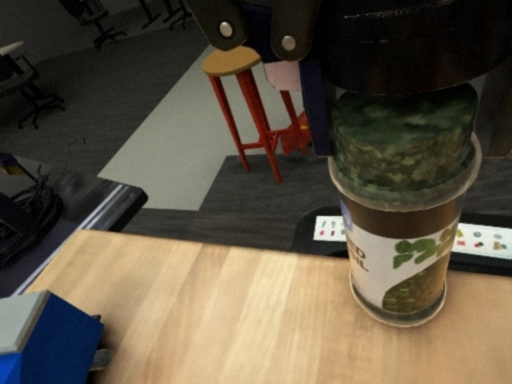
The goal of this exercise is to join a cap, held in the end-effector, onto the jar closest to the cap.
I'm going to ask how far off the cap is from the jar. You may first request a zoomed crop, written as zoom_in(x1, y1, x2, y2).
zoom_in(242, 0, 512, 270)
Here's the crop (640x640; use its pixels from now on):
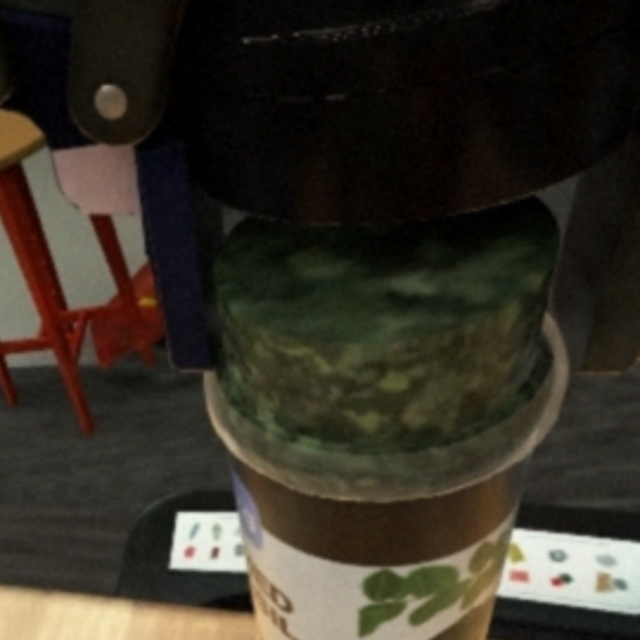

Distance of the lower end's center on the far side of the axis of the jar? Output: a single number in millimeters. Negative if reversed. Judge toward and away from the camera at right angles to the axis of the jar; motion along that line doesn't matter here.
+8.3

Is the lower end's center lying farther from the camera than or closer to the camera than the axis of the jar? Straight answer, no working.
farther

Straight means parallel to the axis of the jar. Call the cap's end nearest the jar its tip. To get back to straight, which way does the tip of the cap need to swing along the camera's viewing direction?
Away from the camera

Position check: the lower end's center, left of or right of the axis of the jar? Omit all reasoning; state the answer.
right

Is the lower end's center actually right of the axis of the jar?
yes

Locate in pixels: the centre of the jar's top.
x=371, y=244

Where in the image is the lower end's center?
x=391, y=134

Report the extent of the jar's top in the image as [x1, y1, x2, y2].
[212, 166, 560, 344]

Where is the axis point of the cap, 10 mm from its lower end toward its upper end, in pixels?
x=395, y=50

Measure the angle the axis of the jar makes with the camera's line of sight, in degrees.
57.5

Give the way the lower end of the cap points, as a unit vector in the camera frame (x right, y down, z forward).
[0.25, 0.74, 0.63]

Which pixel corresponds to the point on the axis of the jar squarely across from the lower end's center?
x=372, y=168

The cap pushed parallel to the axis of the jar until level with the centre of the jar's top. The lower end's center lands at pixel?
x=388, y=209
